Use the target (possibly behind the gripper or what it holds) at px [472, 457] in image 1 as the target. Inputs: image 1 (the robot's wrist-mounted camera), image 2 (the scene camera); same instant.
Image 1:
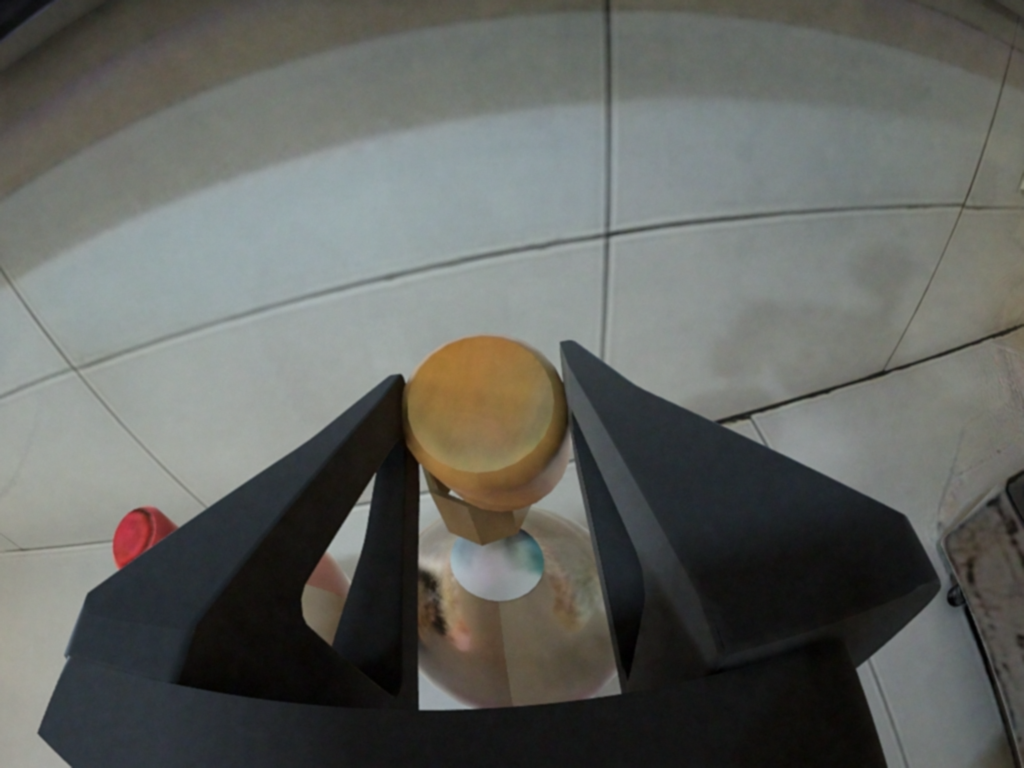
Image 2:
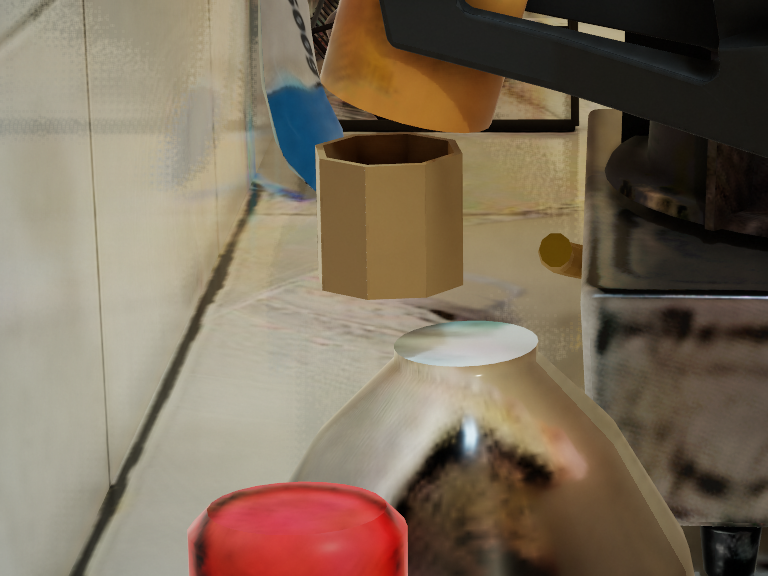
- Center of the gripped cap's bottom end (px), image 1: (501, 444)
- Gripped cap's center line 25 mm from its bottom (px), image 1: (489, 406)
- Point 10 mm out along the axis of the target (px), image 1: (465, 436)
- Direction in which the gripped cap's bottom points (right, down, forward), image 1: [0.08, 0.41, 0.91]
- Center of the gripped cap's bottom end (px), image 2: (405, 99)
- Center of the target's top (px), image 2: (388, 148)
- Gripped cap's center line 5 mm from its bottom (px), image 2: (412, 74)
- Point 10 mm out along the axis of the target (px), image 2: (387, 96)
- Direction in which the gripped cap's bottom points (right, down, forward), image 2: [-0.26, 0.90, 0.34]
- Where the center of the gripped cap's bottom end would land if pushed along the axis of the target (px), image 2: (406, 138)
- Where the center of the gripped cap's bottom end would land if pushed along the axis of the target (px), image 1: (504, 460)
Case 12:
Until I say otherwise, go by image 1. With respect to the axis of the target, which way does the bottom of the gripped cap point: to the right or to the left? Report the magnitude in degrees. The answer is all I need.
Right, 3 deg
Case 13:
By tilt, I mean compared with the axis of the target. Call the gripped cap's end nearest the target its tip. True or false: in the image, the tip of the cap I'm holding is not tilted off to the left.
True
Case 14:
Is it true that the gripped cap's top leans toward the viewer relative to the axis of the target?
Yes
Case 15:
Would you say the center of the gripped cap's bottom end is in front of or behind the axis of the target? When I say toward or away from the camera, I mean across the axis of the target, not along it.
In front
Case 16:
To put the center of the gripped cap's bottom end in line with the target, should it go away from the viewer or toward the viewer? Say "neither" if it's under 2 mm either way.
Away
